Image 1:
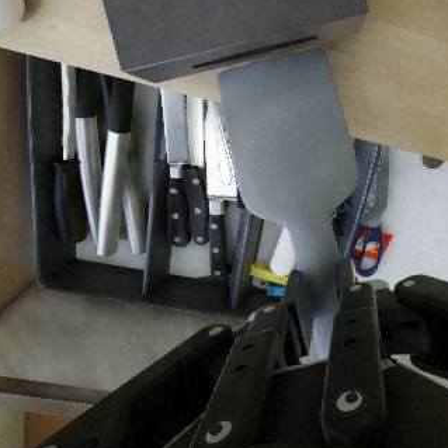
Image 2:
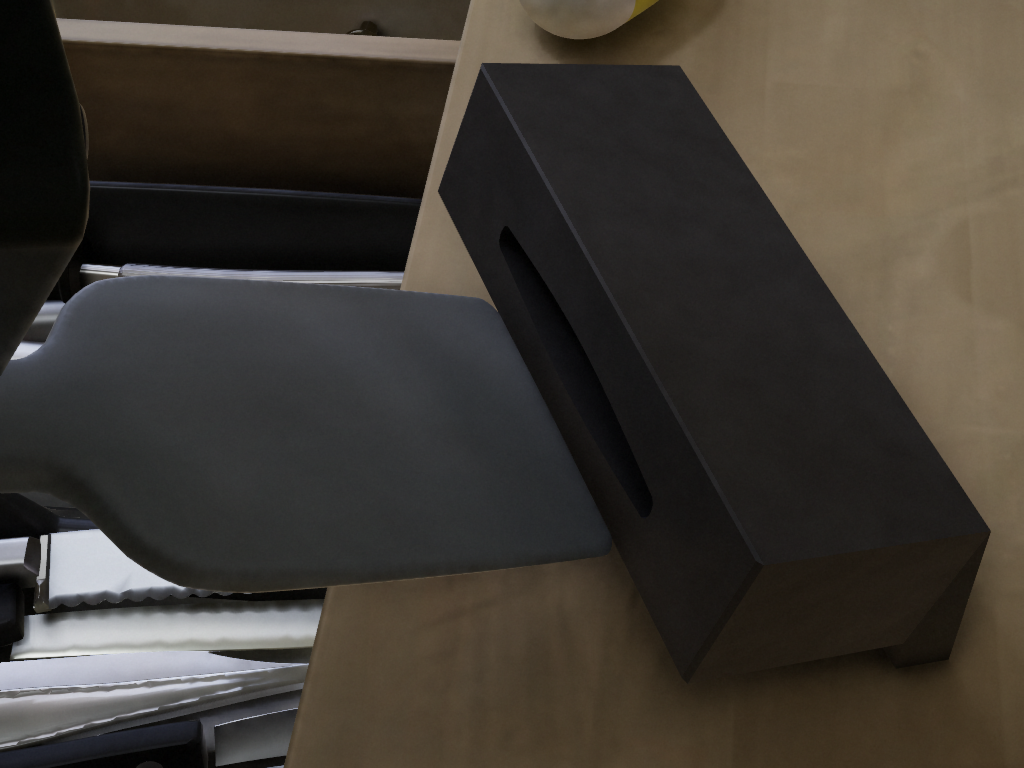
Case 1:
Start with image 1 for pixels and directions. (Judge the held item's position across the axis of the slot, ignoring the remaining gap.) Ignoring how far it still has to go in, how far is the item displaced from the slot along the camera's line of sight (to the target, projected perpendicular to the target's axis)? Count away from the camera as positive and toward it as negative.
+7.0 mm
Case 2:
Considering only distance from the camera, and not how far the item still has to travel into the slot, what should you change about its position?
Move it closer to the camera
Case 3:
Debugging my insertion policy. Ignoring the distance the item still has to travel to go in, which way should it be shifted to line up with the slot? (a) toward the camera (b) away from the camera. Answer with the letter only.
a
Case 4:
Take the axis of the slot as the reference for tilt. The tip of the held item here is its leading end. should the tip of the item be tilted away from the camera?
no
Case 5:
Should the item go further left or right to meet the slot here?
left
